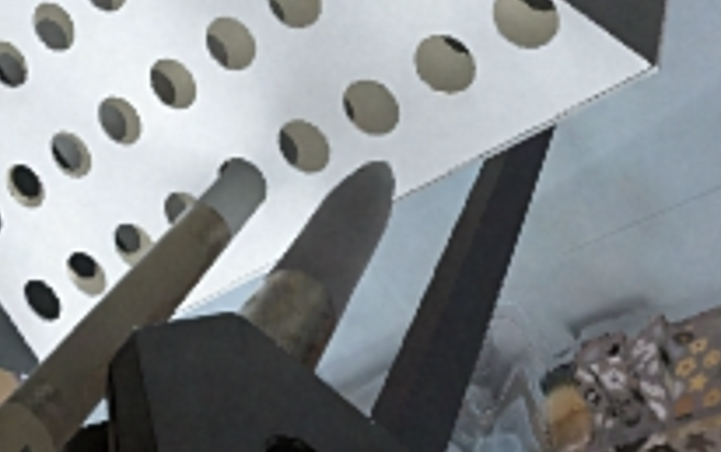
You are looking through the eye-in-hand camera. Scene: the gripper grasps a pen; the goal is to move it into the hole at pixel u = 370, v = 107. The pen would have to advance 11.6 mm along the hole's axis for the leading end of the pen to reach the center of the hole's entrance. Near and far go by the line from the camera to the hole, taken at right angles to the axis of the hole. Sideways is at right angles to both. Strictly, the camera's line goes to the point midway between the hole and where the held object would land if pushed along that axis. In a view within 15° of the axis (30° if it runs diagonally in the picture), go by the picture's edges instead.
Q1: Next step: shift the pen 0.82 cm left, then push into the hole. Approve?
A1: Not yet. Tilt the pen's tail end 14.7° away from the camera, pivoting on its leading end. Then make that move, and push it straight in.
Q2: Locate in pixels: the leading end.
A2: (384, 167)
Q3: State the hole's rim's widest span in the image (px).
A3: 63
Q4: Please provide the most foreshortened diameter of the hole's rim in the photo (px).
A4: 51
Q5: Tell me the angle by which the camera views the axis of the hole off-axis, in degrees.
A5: 36.5
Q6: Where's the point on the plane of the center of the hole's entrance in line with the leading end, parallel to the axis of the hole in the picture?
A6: (405, 133)
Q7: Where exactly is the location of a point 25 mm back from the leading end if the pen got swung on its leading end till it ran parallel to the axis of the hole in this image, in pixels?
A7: (327, 257)
